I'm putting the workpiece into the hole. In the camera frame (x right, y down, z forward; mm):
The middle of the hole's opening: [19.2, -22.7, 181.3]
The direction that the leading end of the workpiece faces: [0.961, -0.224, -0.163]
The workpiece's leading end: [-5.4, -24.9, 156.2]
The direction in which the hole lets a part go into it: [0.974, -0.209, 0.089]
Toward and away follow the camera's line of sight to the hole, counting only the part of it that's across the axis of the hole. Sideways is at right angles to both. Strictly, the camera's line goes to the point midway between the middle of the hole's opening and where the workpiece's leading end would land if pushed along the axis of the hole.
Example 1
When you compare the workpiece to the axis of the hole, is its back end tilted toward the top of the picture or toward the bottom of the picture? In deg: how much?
Down, 3°
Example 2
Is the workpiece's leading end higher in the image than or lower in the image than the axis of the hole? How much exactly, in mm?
Higher, 10 mm
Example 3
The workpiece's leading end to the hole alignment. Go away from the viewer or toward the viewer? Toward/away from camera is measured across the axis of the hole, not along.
Away
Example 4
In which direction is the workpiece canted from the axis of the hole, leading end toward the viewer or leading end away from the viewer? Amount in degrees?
Toward, 14°
